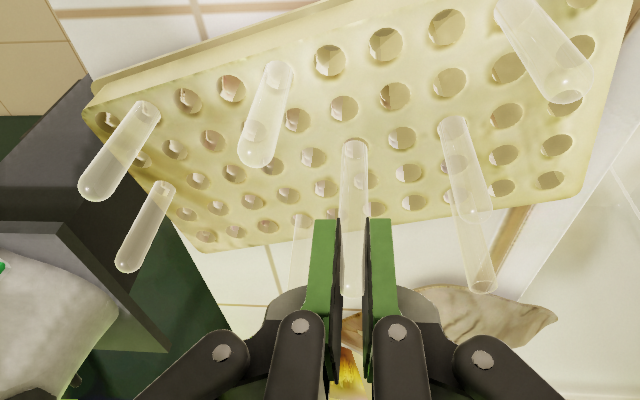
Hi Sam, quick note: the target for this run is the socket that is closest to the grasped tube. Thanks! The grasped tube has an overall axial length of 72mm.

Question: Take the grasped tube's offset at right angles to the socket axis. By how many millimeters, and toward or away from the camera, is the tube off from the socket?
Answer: 1.9 mm toward the camera.
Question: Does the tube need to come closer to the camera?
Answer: No.
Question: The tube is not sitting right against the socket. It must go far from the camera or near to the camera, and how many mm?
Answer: Far from the camera, by 1.9 mm.
